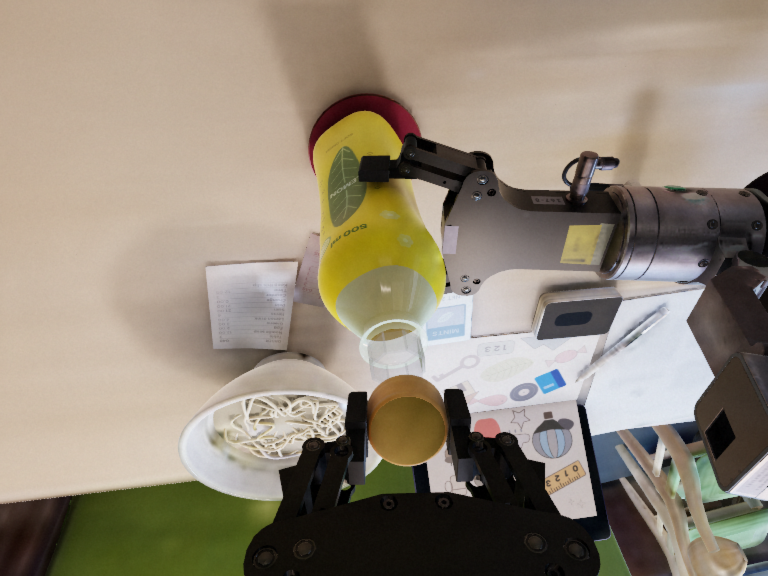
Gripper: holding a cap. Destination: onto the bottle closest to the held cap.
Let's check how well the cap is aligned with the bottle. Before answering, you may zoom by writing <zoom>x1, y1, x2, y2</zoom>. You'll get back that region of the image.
<zoom>320, 320, 470, 470</zoom>
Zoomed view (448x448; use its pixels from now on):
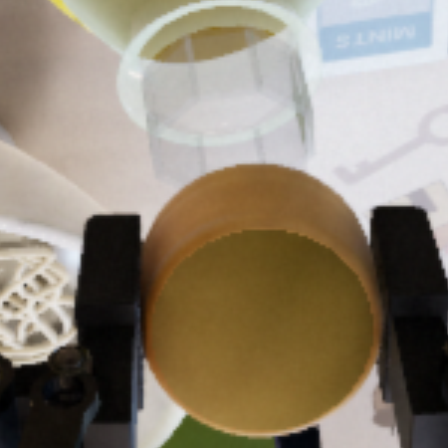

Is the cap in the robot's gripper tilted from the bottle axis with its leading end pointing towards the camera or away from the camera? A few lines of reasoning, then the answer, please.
If it were straight, the cap would be seen about 56° from end-on
It's seen about 27° from end-on
Its back end leans 56 - 27 = 29° towards the camera, so its leading end points away from the camera
So: away

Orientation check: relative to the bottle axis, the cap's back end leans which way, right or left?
left
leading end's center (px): (255, 270)
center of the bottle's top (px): (233, 145)
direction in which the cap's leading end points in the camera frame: [-0.01, -0.21, 0.98]
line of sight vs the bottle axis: 51°
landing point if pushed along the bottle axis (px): (233, 147)
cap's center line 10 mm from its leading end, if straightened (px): (267, 335)
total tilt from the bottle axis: 29°
